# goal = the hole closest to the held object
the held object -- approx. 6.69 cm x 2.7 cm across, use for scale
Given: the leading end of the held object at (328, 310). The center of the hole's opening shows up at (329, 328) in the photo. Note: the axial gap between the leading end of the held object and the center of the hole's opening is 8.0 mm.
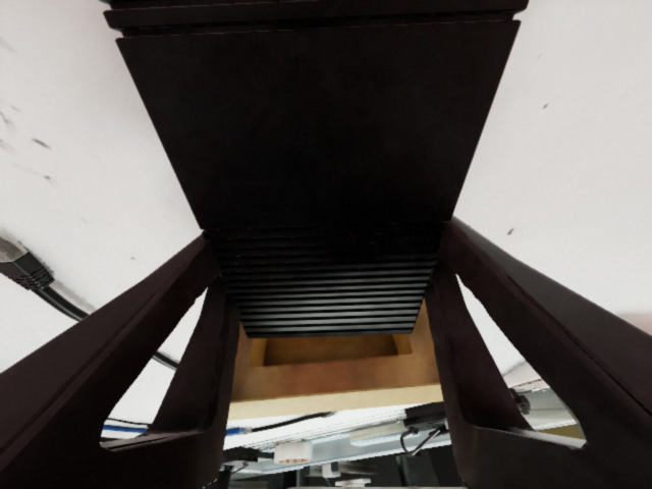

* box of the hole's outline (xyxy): [247, 297, 414, 368]
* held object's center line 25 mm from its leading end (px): (327, 269)
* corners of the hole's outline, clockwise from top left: (259, 307), (393, 297), (414, 354), (247, 368)
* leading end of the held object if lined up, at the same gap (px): (328, 319)
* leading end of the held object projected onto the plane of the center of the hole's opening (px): (329, 319)
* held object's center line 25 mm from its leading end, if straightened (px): (326, 272)
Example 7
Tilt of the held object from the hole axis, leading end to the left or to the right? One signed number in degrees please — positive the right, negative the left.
-1
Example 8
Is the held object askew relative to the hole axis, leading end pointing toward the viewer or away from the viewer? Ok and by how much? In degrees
3° toward
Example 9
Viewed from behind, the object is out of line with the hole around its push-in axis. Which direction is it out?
Clockwise
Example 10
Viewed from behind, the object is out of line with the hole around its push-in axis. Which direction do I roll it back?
Counterclockwise
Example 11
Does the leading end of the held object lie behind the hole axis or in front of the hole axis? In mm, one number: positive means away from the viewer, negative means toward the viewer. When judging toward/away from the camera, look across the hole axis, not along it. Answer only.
4.5
